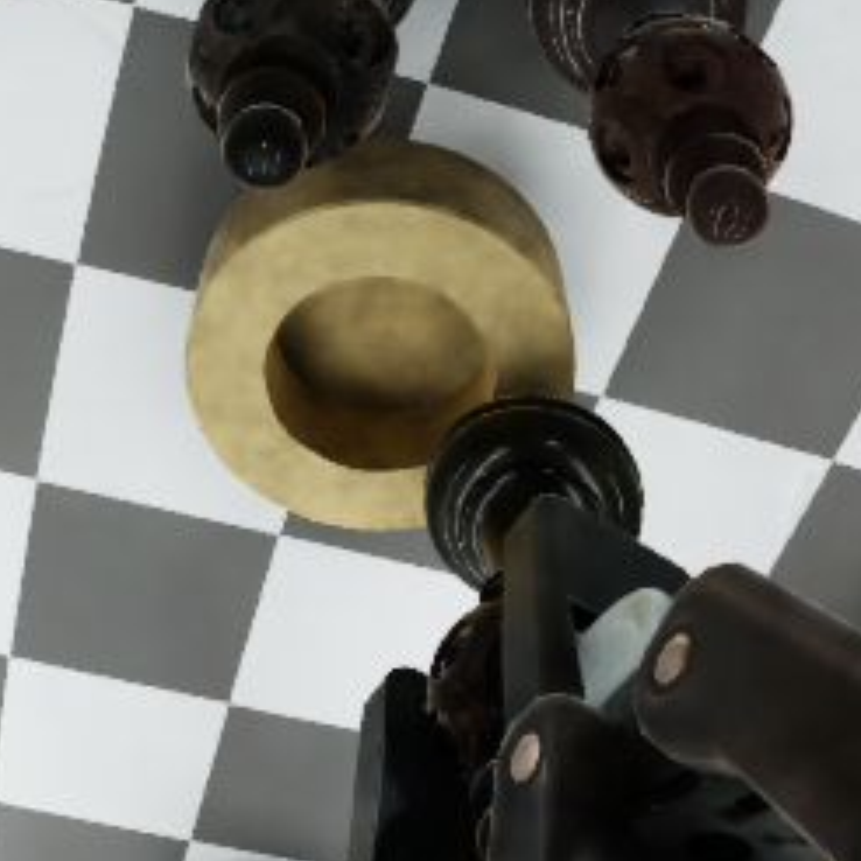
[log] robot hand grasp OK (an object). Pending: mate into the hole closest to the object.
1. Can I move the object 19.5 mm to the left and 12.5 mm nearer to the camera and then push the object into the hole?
No. Tilt the object's tail end 5 deg to the right and 7 deg further from the camera, pivoting on its leading end. Then make that move, and slide it straight in.
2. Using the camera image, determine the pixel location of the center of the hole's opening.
(379, 378)
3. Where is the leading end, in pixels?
(535, 487)
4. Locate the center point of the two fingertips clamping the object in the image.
(523, 632)
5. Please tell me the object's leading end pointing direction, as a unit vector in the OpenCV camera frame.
[0.02, -0.57, 0.82]
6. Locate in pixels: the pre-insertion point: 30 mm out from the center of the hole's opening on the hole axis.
(377, 519)
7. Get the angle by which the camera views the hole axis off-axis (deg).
33
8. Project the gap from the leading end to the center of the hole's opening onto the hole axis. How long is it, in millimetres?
9.0 mm
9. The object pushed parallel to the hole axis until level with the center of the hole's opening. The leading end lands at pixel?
(530, 447)
